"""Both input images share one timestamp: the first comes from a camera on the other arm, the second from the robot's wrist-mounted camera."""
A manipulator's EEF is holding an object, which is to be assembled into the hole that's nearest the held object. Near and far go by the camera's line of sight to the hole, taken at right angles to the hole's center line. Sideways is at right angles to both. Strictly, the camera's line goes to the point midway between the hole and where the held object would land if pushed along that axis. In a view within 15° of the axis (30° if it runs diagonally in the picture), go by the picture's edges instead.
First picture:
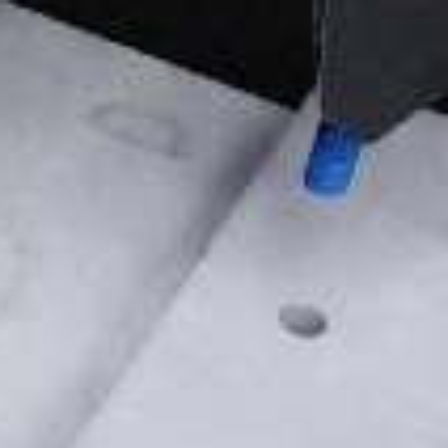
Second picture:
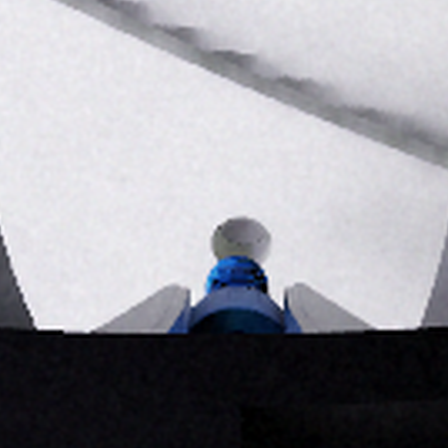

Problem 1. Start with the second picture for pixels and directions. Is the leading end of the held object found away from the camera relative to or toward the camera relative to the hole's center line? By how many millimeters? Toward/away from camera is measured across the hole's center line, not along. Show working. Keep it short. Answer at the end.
The second picture: leading end at x=237, y=283, hole at x=242, y=244
The first picture: leading end at x=324, y=183, hole at x=303, y=319
Let g be the gap along the axis, d the offset away from the second picture's camera, and s the offset to the right in the second picture
s ≈ -0.4 mm
In the second picture it looks 5.3 mm out along the axis: 0.32 g + 0.95 d = 5.3
In the first picture it looks 23.5 mm out along the axis: 0.77 g + 0.15 d + 0.61 s = 23.5
Solving: g = 31.8 mm, d = -5.1 mm
Final answer: Toward, 5.1 mm
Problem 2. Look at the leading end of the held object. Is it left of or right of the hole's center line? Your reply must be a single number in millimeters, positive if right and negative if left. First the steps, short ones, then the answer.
Leading end at x=237, y=283, hole at x=242, y=244
Gap along the axis ≈ 31.7 mm
Pushed straight in, it lands at x=240, y=214
Its miss has a component of 2.6 px left
Scale that way ≈ 6.58 px/mm
Offset = 2.6 / 6.58 = 0.4 mm
Final answer: -0.4
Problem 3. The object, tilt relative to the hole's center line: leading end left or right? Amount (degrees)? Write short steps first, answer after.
Leading end at x=237, y=283
10 mm back along its center line: x=236, y=307
If it were straight, that would be at x=235, y=310
The difference has a component of 0.7 px right
At about 8.18 px/mm, that's 0.7 / 8.18 = 0.1 mm
Its tail end leans asin(0.1 / 10) = 1° that way, so its leading end points left
Final answer: Left, 1°
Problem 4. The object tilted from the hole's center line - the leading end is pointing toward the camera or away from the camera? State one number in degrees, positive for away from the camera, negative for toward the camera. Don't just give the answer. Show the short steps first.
Leading end at x=237, y=283
10 mm back along its center line: x=236, y=307
If it were straight, that would be at x=235, y=310
The difference has a component of 2.7 px toward the camera
At about 7.21 px/mm, that's 2.7 / 7.21 = 0.4 mm
Its tail end leans asin(0.4 / 10) = 2° that way, so its leading end points away from the camera
Final answer: 2
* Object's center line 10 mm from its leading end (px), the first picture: x=339, y=137
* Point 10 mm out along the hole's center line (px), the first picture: x=318, y=279
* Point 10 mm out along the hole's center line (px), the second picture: x=241, y=265
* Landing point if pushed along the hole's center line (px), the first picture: x=276, y=317
